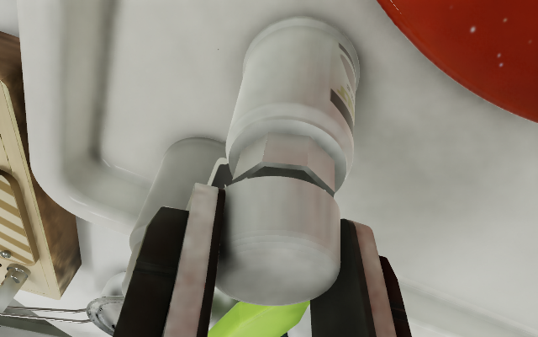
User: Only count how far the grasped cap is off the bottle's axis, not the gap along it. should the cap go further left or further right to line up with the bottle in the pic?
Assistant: further right
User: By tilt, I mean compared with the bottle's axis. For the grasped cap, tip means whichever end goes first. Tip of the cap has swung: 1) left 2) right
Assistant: 1
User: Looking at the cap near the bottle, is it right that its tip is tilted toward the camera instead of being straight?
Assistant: Yes
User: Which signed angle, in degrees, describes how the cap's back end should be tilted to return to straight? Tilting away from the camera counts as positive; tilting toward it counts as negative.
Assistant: -4°
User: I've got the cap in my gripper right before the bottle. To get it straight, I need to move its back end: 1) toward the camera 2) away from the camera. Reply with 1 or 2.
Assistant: 1
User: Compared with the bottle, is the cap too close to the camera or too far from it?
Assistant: Too far
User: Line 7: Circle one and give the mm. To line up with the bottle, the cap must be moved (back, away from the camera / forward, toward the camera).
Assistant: Forward, toward the camera, 2.2 mm
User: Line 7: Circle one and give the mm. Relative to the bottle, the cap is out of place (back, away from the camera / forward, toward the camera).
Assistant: Back, away from the camera, 2.2 mm
